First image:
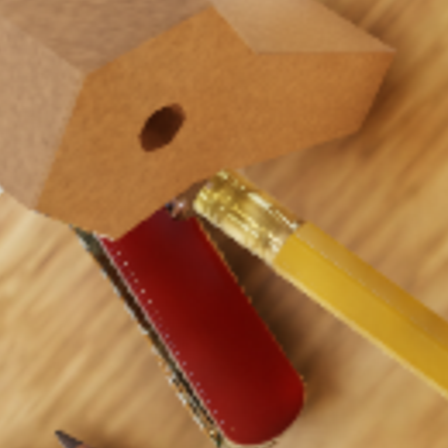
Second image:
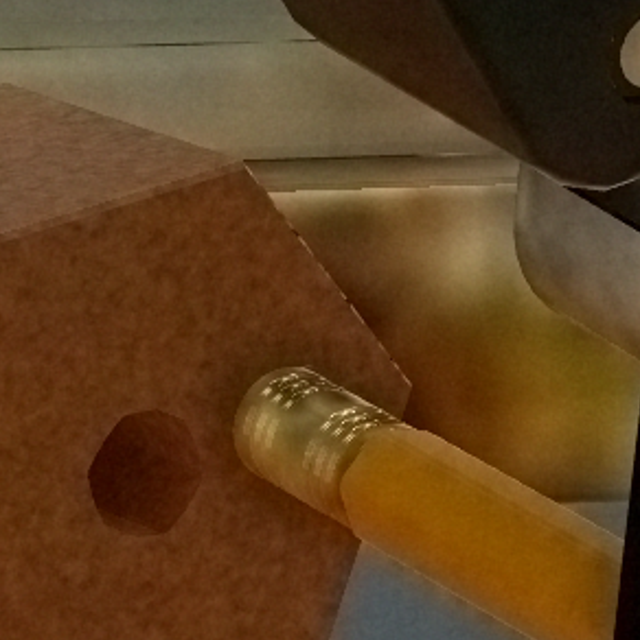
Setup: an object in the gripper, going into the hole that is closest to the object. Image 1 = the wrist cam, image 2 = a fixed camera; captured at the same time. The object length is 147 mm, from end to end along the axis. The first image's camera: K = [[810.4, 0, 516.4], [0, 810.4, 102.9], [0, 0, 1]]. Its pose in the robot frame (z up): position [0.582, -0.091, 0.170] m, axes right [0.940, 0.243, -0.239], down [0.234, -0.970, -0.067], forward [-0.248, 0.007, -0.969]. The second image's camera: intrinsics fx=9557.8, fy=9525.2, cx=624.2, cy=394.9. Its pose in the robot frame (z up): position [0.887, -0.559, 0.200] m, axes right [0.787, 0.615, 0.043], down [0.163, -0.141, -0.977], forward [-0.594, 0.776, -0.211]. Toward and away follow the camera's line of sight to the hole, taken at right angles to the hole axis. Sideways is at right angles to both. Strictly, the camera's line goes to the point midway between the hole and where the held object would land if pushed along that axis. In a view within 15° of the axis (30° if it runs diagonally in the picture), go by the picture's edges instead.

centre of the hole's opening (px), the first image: (162, 127)
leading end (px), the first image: (214, 188)
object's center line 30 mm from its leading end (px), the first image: (391, 318)
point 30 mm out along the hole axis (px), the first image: (317, 238)
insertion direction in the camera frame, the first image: [-0.83, -0.51, 0.24]
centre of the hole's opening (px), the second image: (145, 473)
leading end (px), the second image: (284, 419)
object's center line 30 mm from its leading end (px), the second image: (538, 564)
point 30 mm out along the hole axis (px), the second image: (406, 573)
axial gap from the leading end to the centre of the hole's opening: 16 mm
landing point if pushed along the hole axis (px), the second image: (146, 369)
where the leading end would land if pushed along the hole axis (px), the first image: (129, 127)
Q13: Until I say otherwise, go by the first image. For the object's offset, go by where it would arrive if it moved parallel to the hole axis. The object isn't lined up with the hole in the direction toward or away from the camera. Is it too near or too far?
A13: Too near
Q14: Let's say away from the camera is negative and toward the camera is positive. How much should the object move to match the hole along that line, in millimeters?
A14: -6 mm
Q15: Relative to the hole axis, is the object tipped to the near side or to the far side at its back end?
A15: far side
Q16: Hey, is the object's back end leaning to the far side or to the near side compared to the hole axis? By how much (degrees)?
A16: far side, 6°
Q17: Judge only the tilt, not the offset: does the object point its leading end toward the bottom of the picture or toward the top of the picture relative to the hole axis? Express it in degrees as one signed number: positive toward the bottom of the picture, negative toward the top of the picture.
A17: 0
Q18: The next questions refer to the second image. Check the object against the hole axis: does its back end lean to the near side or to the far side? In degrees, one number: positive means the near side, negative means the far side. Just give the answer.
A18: 0
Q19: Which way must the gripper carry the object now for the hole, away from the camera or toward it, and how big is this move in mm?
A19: Away from the camera, 3 mm.
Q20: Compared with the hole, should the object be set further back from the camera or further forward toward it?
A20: Further back
